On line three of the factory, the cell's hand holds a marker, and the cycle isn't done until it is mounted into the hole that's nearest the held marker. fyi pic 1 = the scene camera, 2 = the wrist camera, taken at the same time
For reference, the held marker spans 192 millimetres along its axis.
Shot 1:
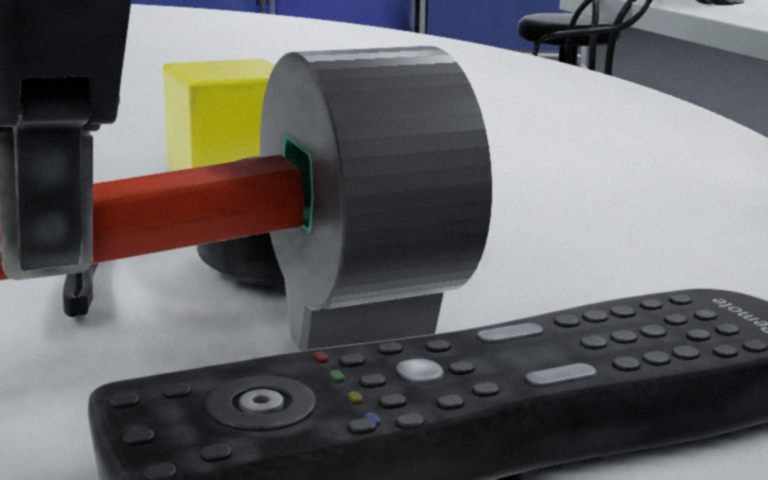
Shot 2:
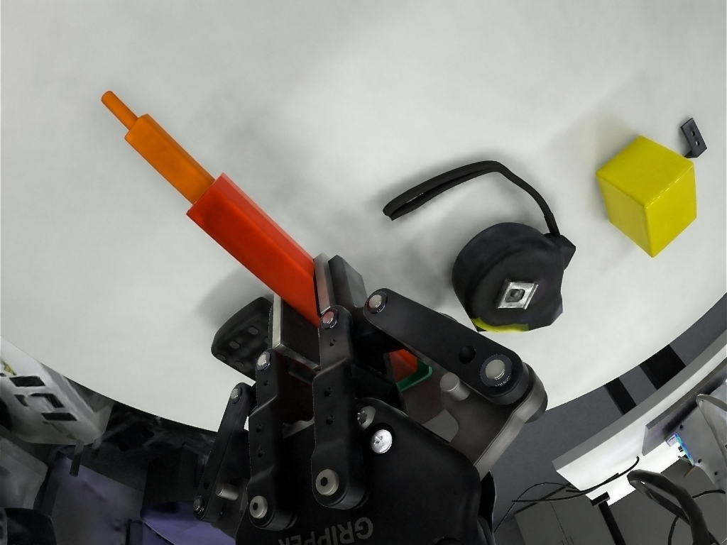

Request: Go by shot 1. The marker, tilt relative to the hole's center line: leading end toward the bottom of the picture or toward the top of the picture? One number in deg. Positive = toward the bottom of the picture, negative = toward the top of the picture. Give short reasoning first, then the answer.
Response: Leading end at (292, 189)
30 mm back along its center line: (188, 207)
If it were straight, that would be at (187, 200)
The difference has a component of 7.3 px toward the bottom of the picture
At about 3.68 px/mm, that's 7.3 / 3.68 = 2.0 mm
Its rear end leans asin(2.0 / 30) = 4° that way, so its leading end points toward the top of the picture
Answer: -4

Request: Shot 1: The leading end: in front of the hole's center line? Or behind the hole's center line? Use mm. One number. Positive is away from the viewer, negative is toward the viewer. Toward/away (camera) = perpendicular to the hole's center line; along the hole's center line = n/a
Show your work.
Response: Shot 1: leading end at (292, 189), hole at (297, 182)
Shot 2: leading end at (401, 367), hole at (408, 367)
Let g be the gap along the axis, d the offset away from shot 1's camera, and s the offset downward in shot 1
s ≈ 1.8 mm
In shot 1 it looks 1.6 mm out along the axis: 0.95 g + 0.31 d = 1.6
In shot 2 it looks 2.1 mm across the axis (down is positive): -0.99 d - 0.15 s = 2.1
Solving: g = 2.5 mm, d = -2.4 mm
Answer: -2.4

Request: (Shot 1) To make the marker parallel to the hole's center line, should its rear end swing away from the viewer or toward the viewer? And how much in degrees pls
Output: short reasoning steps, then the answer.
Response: If it were straight, the marker would be seen about 72° from end-on
It's seen about 73° from end-on
Its rear end leans 73 - 72 = 1° away from the viewer, so its leading end points toward the viewer
Answer: 1° toward
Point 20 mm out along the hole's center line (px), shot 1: (229, 189)
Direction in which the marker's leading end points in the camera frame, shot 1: [0.91, -0.18, 0.37]
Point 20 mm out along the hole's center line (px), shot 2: (388, 351)
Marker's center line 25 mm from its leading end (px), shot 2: (374, 343)
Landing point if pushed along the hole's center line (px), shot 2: (404, 368)
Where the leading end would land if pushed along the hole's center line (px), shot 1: (300, 188)

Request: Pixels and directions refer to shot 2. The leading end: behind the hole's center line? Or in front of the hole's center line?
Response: Behind

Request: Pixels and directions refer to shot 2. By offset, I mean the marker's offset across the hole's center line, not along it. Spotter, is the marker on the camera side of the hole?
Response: No
